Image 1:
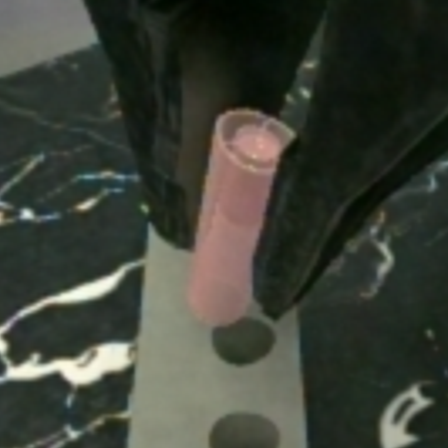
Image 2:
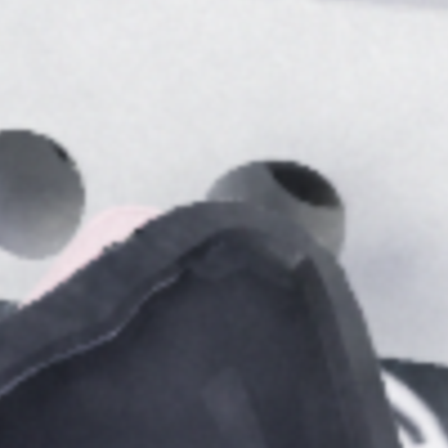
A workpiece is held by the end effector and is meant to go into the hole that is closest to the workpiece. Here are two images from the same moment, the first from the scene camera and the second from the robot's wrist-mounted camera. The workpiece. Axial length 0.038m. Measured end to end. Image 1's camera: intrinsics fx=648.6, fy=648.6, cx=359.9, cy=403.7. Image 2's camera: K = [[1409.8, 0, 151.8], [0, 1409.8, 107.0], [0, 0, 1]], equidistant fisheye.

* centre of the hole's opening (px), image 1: [242, 339]
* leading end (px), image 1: [217, 300]
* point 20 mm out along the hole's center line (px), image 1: [239, 275]
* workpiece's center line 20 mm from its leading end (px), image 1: [235, 228]
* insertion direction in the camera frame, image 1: [-0.12, 0.56, 0.82]
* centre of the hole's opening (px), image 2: [274, 226]
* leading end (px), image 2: [148, 260]
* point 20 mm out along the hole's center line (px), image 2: [219, 319]
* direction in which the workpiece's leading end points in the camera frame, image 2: [0.40, -0.49, 0.77]
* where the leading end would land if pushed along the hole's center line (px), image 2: [211, 177]
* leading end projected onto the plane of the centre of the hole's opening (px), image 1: [223, 362]
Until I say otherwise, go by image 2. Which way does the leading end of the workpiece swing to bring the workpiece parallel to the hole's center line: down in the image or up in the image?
down
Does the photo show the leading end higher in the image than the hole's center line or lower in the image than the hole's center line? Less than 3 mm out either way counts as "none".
higher
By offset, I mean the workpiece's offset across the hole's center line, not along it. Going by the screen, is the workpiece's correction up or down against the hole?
The correction is down on the screen.
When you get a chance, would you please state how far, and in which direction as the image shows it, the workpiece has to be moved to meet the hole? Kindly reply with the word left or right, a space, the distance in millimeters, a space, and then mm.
right 6 mm
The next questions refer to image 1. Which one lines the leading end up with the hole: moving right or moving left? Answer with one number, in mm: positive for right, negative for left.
5
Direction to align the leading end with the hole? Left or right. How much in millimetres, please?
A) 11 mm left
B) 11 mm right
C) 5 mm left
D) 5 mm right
D
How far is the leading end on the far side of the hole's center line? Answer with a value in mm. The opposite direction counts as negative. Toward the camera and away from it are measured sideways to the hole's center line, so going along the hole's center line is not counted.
-6
